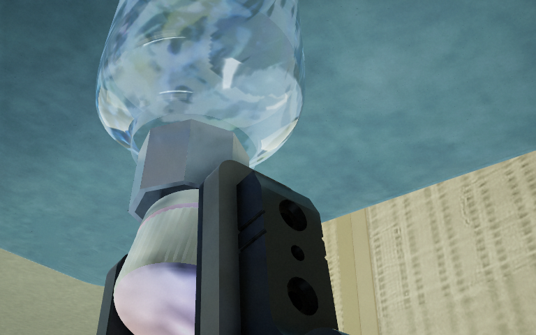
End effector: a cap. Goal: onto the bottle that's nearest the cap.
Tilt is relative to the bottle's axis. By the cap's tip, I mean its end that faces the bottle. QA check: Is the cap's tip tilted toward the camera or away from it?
The tip is tilted 15° away from the camera.

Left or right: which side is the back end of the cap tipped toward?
Left

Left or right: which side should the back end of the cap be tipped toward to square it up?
Right

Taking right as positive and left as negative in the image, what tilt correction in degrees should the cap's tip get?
-10°

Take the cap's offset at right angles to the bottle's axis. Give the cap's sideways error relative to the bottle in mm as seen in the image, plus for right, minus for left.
+6 mm
